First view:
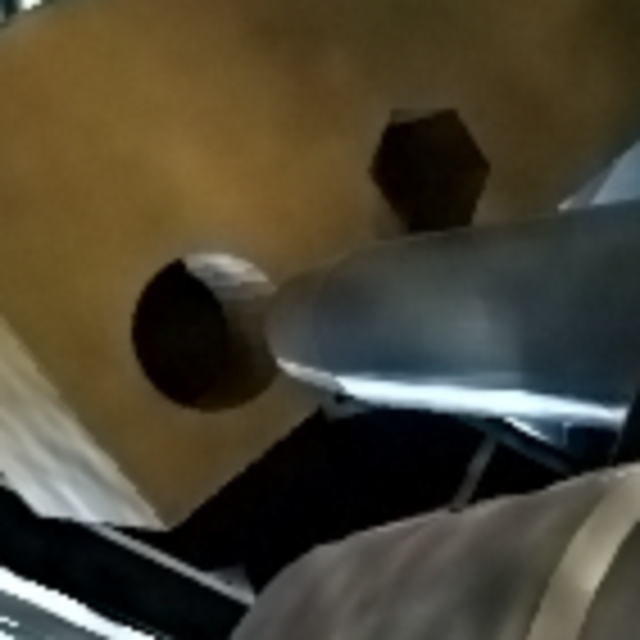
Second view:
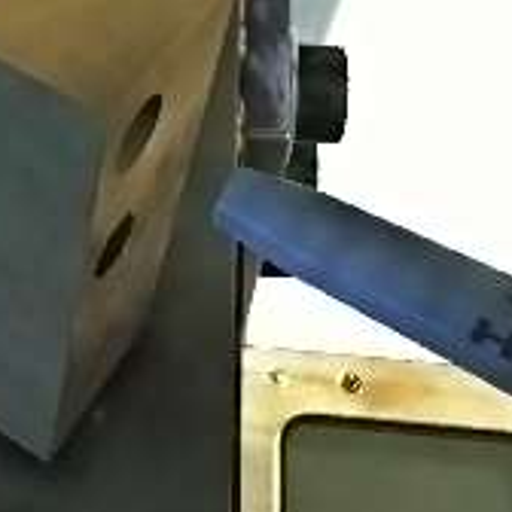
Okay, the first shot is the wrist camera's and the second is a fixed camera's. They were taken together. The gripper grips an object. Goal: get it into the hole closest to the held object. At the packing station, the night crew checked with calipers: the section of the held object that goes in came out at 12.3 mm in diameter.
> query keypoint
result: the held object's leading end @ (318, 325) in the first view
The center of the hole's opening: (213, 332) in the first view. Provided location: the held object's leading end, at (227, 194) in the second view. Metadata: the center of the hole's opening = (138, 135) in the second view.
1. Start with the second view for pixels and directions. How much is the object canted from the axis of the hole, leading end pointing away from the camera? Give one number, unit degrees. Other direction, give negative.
+2

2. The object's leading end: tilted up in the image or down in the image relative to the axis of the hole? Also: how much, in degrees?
down, 2°

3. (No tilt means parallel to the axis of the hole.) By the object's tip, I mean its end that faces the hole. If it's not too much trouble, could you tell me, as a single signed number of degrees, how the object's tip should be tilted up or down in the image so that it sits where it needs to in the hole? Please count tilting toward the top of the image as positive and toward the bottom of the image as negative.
+2°

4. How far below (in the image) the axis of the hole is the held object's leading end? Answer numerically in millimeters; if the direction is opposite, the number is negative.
+1.6
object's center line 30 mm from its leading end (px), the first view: (527, 318)
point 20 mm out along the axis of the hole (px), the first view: (327, 321)
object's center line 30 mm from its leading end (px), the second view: (432, 295)
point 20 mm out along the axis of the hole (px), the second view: (260, 199)
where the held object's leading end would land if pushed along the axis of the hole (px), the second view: (134, 145)
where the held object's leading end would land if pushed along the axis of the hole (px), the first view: (231, 333)

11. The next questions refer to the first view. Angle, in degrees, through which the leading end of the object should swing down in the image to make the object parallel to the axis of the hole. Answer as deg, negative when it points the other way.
+1
